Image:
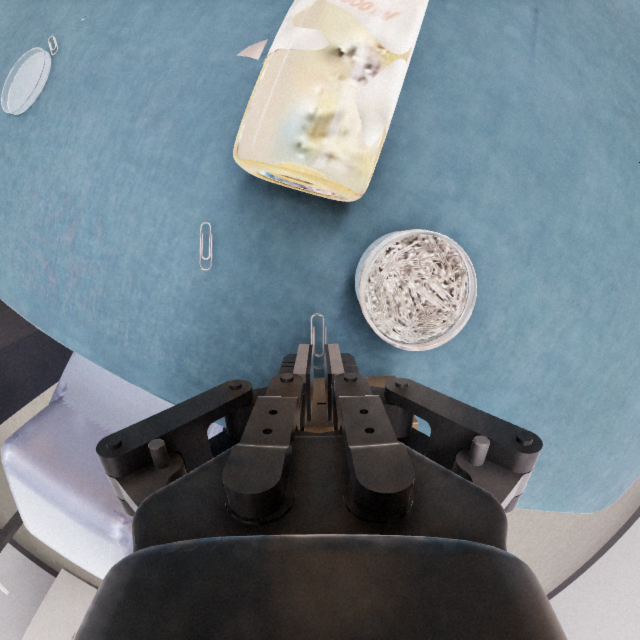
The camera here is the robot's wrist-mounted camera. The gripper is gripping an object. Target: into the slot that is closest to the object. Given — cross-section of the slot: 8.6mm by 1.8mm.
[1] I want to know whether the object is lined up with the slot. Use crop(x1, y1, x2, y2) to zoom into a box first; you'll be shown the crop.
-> crop(250, 310, 380, 440)
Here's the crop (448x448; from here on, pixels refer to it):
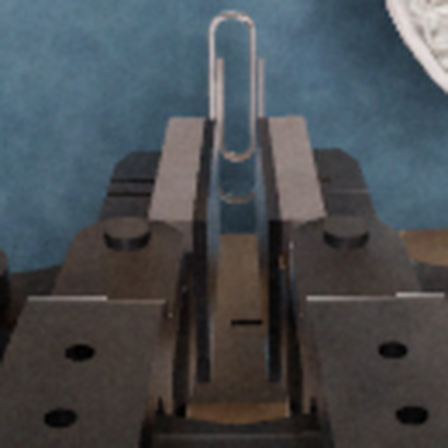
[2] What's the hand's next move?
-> Swing the object's rear end 5° closer to the camera, pivoting on its leading end. Move the object 3 mm right. Then push it straight in.
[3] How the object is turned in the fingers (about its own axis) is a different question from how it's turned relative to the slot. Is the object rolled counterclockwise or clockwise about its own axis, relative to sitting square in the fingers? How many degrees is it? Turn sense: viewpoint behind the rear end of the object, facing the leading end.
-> Hard to tell from this view: somewhere between 16° clockwise and 15° counterclockwise. I'd look again from closer, or from another side.
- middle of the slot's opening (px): (256, 322)
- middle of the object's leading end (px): (237, 202)
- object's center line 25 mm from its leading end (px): (235, 35)
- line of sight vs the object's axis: 70°
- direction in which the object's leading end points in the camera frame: [0.01, 0.98, 0.20]
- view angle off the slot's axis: 59°
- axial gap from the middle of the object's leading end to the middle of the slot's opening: 20 mm
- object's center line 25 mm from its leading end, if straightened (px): (234, 39)
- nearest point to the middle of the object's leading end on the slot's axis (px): (254, 203)
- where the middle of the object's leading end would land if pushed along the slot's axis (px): (239, 321)
